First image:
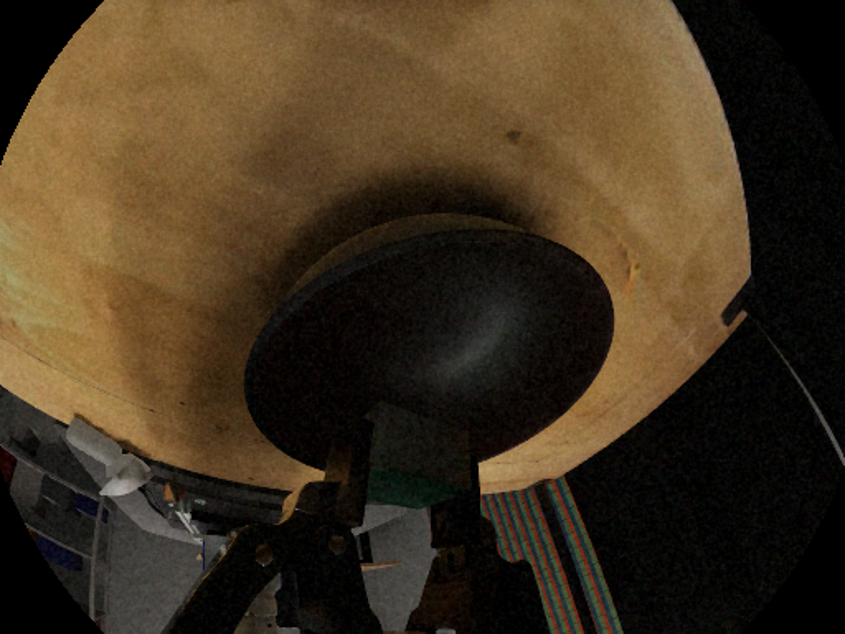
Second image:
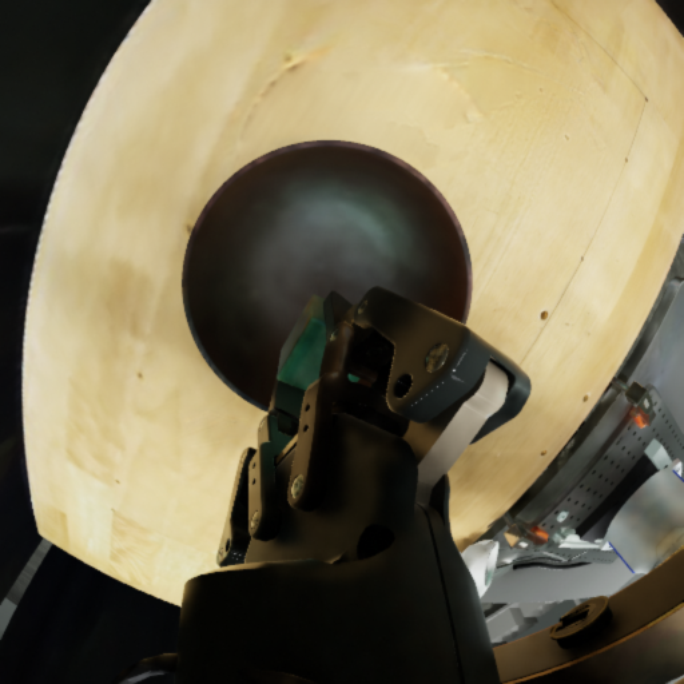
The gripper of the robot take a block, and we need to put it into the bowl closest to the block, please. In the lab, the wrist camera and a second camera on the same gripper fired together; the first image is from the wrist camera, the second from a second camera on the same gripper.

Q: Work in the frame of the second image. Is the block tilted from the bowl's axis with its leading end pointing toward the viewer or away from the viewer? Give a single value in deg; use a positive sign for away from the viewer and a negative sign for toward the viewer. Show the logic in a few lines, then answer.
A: Leading end at (326, 336)
10 mm back along its center line: (327, 346)
If it were straight, that would be at (327, 342)
The difference has a component of 4.3 px away from the viewer
At about 1.83 px/mm, that's 4.3 / 1.83 = 2.3 mm
Its rear end leans asin(2.3 / 10) = 13° that way, so its leading end points toward the viewer
=> -13

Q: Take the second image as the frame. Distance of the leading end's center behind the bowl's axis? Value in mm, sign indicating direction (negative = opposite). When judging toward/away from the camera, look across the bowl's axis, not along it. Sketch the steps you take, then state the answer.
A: The second image: leading end at (326, 336), bowl at (329, 295)
The first image: leading end at (403, 434), bowl at (446, 411)
Let g be the gap along the axis, d the offset away from the second image's camera, and s the offset to the right in the second image
s ≈ -3.2 mm
In the second image it looks 21.6 mm out along the axis: 0.21 g + 0.98 d + 0.04 s = 21.6
In the first image it looks 4.1 mm out along the axis: 0.87 g - 0.09 d + 0.48 s = 4.1
Solving: g = 8.6 mm, d = 20.3 mm
=> 20.3

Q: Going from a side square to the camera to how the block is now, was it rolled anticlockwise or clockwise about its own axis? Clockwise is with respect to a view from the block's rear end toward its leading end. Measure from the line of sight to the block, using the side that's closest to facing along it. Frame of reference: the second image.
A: Clockwise
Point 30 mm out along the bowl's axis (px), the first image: (464, 473)
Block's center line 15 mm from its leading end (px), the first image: (400, 467)
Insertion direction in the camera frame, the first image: [-0.20, -0.65, 0.73]
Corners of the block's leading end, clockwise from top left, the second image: (312, 292), (375, 321), (339, 373), (280, 350)
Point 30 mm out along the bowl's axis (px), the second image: (330, 308)
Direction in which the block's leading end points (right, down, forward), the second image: [-0.07, -0.56, 0.83]
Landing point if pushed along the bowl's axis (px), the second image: (326, 330)
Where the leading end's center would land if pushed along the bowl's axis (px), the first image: (399, 416)

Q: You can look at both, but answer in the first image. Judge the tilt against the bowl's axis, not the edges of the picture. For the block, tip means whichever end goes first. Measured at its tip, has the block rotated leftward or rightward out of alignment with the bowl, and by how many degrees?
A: Rightward, 14°

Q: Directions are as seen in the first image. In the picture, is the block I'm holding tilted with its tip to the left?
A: No
